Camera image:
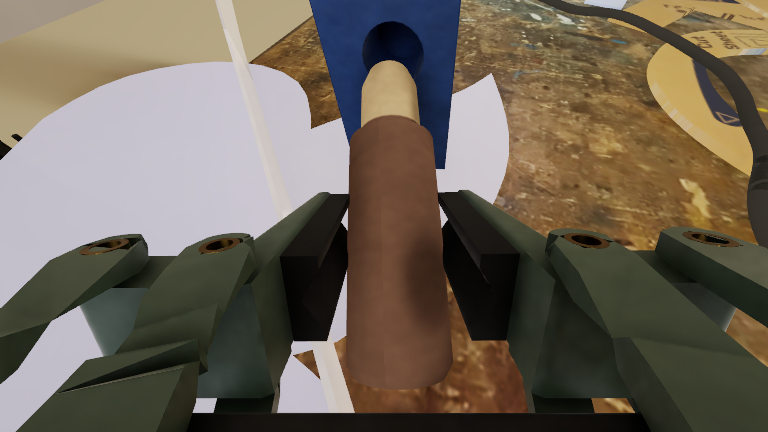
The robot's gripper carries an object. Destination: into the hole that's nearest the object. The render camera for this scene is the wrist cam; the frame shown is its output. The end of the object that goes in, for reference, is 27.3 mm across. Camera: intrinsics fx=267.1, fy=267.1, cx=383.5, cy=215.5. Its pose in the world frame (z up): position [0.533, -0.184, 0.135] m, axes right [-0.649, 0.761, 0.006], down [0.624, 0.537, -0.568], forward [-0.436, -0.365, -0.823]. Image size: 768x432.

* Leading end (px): (388, 75)
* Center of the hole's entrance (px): (392, 57)
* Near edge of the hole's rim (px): (404, 24)
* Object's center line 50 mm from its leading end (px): (392, 178)
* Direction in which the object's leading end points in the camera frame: [-0.03, -0.96, 0.27]
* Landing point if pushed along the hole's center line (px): (391, 65)

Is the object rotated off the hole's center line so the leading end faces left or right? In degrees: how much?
Left, 18 degrees

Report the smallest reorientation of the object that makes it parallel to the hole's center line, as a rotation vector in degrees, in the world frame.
[9, -17, -13]

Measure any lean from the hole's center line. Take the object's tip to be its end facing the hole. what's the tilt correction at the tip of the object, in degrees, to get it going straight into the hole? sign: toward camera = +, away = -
-14°

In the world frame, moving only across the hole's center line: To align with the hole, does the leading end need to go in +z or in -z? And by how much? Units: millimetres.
+z, 3.6 mm

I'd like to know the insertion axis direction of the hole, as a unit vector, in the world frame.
[-0.87, -0.49, 0.00]

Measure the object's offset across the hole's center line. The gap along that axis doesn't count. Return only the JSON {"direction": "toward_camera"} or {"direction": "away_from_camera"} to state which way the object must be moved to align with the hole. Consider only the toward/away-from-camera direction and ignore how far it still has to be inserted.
{"direction": "toward_camera"}

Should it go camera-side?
Yes.

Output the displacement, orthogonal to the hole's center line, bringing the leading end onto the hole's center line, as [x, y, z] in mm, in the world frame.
[-0.1, 0.2, 3.6]
